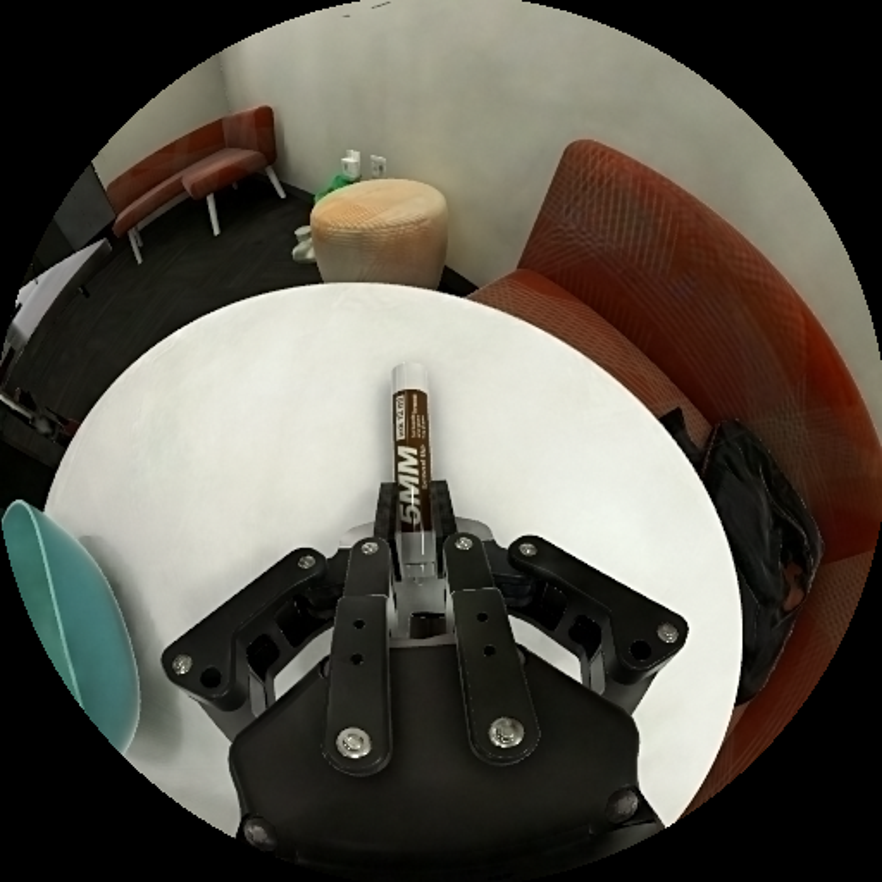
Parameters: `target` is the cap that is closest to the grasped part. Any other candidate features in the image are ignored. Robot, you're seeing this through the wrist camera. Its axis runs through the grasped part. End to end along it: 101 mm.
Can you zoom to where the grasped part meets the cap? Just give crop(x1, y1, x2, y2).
crop(320, 460, 540, 680)
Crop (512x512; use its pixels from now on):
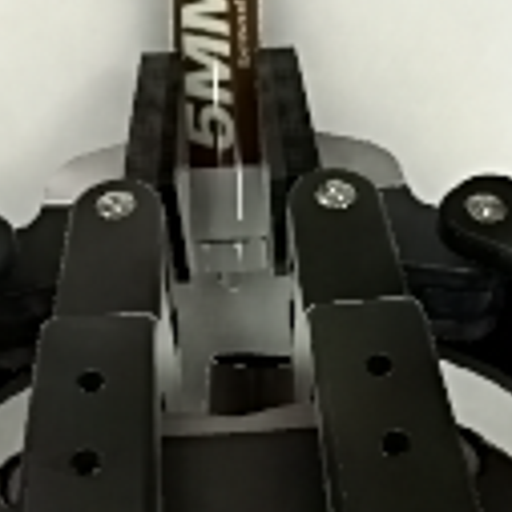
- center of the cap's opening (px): [253, 360]
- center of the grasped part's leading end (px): [231, 289]
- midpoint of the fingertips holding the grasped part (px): [219, 96]
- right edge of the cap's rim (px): [295, 361]
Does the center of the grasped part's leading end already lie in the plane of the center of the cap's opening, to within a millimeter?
no
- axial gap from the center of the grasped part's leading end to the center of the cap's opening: 13 mm
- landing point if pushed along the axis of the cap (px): [229, 356]
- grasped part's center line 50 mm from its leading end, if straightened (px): [242, 29]
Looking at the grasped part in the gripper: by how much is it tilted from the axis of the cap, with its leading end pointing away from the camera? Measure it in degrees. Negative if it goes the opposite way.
3
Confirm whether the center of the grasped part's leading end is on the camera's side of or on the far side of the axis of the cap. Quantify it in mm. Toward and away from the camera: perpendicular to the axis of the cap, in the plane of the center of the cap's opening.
Can't tell exactly from this view: probably between 5 mm to the camera's side and 14 mm to the far side. I'd look again from closer, or from another side.
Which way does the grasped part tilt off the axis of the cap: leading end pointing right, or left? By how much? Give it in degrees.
right, 6°
